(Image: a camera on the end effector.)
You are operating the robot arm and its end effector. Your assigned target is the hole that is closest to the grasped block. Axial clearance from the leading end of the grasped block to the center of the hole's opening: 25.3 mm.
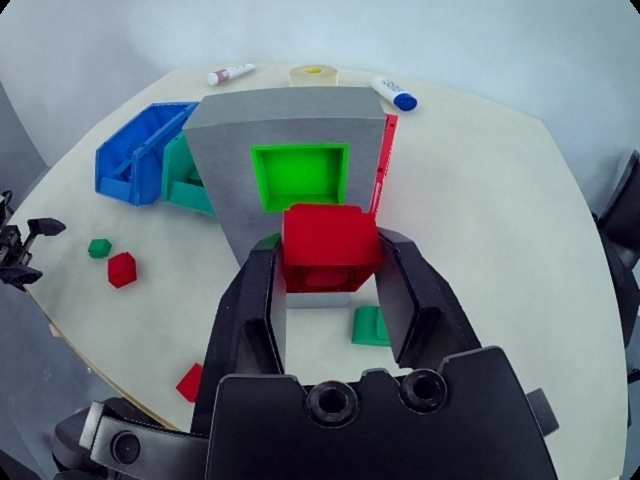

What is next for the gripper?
Tilt the grasped block's back end 2.7° to the left and 8.7° toward the viewer, pivoting on its leading end. Roll it 9.4° anticlockwise, as seen from its back end. Shift the grasped block 8.5 mm to the left. Then push it straight in.

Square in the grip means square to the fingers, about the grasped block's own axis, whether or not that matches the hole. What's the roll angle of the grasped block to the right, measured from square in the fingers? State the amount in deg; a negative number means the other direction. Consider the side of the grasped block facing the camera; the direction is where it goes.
9.5
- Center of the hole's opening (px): [301, 181]
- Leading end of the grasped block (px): [321, 223]
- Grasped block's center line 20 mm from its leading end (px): [325, 271]
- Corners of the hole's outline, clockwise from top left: [255, 150], [343, 147], [339, 207], [267, 209]
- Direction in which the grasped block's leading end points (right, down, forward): [-0.06, -0.89, 0.46]
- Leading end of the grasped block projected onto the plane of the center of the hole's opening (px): [320, 179]
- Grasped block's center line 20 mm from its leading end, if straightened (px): [323, 268]
